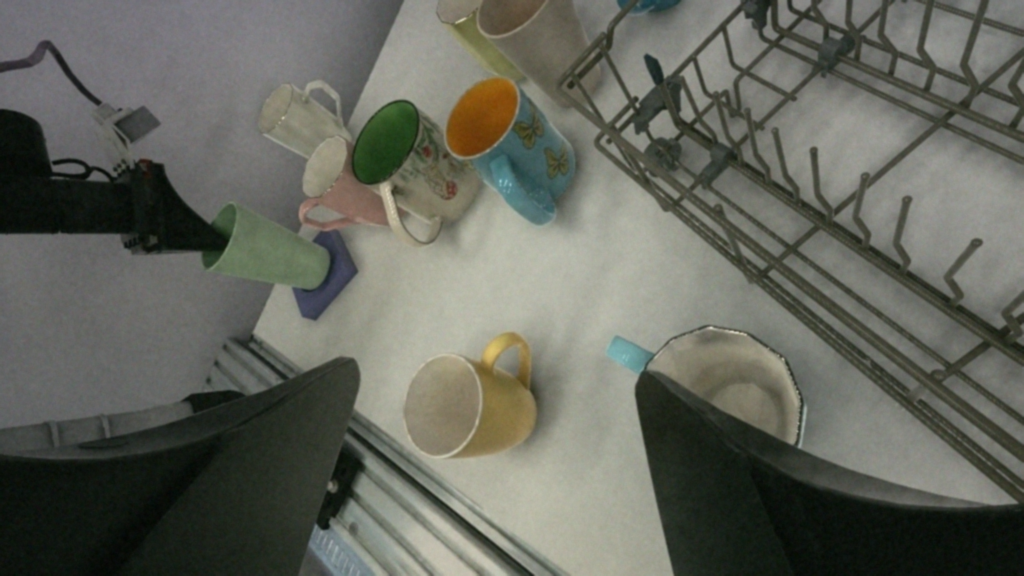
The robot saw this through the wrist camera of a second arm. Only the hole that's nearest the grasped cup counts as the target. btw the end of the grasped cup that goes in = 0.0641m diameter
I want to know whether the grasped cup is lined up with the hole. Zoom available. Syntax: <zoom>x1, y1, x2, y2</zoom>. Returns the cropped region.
<zoom>160, 180, 360, 380</zoom>
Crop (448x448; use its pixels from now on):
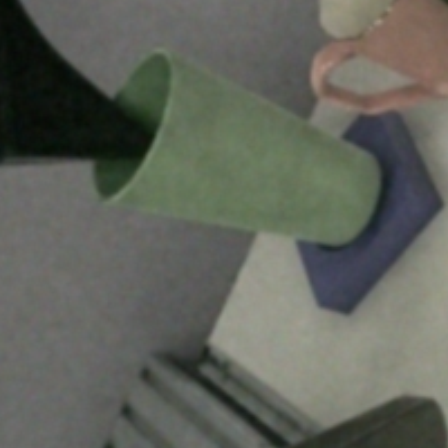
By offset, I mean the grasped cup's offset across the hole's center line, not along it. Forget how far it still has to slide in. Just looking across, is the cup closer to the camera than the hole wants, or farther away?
closer
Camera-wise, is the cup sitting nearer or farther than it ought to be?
nearer
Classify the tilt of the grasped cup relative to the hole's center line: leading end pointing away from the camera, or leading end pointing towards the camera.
Towards
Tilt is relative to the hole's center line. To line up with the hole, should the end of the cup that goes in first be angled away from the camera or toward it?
away
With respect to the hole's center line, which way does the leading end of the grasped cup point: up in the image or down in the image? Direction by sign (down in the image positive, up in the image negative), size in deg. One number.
-1
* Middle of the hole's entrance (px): (344, 200)
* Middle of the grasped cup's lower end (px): (353, 199)
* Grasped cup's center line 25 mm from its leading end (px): (315, 186)
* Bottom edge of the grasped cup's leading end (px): (335, 245)
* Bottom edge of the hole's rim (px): (323, 250)
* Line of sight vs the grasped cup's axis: 63°
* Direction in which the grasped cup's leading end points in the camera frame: [0.59, 0.28, 0.75]
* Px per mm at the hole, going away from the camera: 0.9
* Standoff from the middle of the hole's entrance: 3 mm
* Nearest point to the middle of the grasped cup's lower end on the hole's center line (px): (340, 198)
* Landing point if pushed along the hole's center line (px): (357, 201)
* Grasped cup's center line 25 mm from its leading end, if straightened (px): (317, 186)
